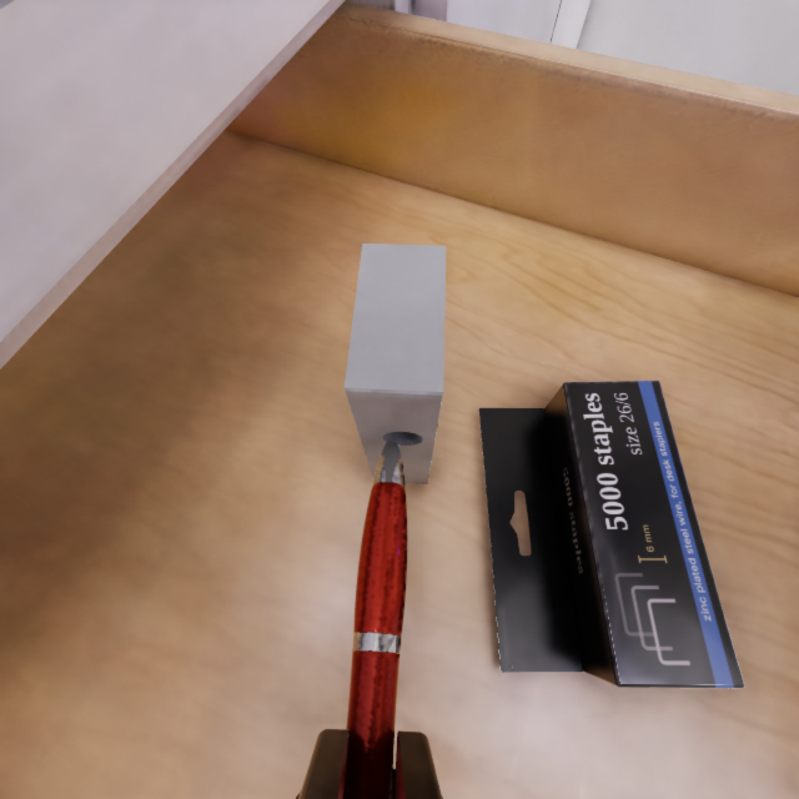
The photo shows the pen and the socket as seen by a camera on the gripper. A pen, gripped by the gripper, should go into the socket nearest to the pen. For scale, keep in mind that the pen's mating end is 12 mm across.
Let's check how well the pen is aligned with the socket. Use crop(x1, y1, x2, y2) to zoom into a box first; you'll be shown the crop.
crop(300, 410, 490, 600)
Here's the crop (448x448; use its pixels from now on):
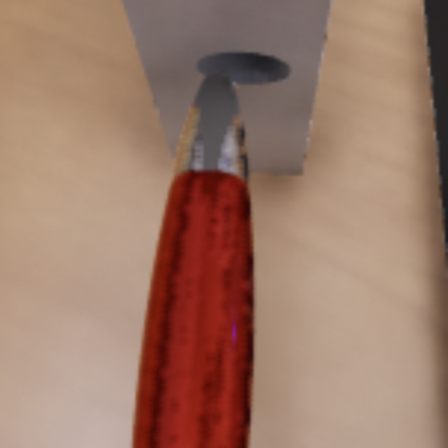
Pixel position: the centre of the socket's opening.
[243, 68]
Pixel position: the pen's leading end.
[218, 78]
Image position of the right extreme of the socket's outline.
[292, 72]
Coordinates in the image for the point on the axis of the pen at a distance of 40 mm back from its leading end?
[194, 397]
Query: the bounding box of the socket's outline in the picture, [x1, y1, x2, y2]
[195, 52, 291, 84]
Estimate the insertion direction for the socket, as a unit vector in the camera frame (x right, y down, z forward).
[0.06, -0.91, 0.41]
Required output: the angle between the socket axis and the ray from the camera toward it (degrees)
71 degrees
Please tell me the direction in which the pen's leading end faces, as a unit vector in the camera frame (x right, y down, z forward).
[0.06, -0.83, 0.55]
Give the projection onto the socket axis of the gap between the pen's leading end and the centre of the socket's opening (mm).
2.7 mm
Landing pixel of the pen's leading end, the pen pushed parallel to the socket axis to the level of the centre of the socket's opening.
[219, 59]
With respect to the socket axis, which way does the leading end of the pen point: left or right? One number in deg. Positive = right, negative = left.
0
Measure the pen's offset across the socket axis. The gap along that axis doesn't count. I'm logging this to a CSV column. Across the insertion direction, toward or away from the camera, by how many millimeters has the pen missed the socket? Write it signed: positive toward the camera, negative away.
3.4
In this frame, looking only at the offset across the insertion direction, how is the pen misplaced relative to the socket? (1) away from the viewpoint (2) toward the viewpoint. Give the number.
2
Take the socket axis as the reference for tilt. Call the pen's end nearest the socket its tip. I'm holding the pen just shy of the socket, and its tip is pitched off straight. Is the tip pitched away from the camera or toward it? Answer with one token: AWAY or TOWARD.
AWAY
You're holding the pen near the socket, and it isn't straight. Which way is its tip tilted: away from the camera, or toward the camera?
away
